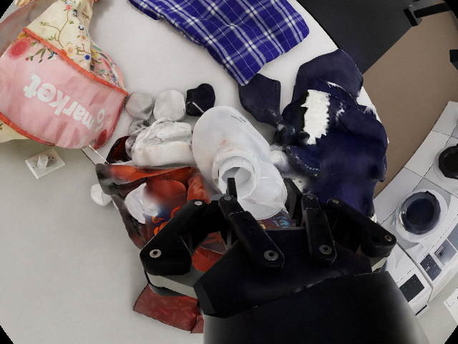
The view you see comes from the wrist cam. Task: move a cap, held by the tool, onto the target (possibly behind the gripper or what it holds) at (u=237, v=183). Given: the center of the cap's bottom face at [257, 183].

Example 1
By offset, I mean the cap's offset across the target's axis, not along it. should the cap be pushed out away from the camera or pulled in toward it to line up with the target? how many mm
pushed out away from the camera, 4.8 mm
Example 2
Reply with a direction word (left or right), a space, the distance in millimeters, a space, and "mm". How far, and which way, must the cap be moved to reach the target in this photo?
left 18.7 mm
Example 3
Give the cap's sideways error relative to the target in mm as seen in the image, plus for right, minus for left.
+18.7 mm
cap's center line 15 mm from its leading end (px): [259, 192]
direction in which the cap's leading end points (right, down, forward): [-0.02, -0.45, 0.89]
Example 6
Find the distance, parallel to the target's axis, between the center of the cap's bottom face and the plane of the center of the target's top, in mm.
Can't tell exactly at this size: probably 17 to 38 mm. A closer look would settle it.
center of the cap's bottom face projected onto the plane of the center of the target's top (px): [254, 174]
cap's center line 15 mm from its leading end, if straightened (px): [259, 191]
